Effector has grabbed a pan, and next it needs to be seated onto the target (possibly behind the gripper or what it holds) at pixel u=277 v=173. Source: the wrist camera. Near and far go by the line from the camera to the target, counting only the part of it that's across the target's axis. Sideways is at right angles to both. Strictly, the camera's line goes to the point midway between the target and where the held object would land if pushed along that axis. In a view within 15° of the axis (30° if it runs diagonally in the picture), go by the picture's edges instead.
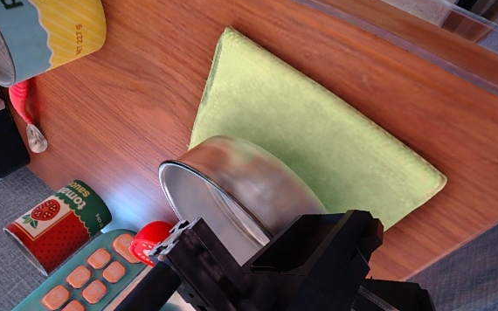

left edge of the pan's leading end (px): (207, 146)
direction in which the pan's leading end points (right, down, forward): [0.66, -0.57, 0.49]
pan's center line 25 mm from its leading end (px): (234, 240)
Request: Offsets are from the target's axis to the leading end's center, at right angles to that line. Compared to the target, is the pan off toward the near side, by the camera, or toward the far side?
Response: Toward the far side, 12.0 mm.
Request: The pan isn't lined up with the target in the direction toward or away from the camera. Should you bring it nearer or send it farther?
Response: Nearer
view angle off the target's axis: 50.2°
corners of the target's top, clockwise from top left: (219, 28), (451, 188), (319, 276), (182, 165)
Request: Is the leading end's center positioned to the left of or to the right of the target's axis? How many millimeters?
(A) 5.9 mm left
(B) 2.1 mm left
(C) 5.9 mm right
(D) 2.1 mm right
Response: C
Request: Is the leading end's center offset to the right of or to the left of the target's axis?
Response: right
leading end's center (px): (268, 204)
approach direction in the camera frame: [0.54, -0.52, 0.66]
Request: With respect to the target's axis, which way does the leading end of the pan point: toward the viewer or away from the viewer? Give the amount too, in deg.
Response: toward, 11.0°
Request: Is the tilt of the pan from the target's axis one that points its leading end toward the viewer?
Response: yes
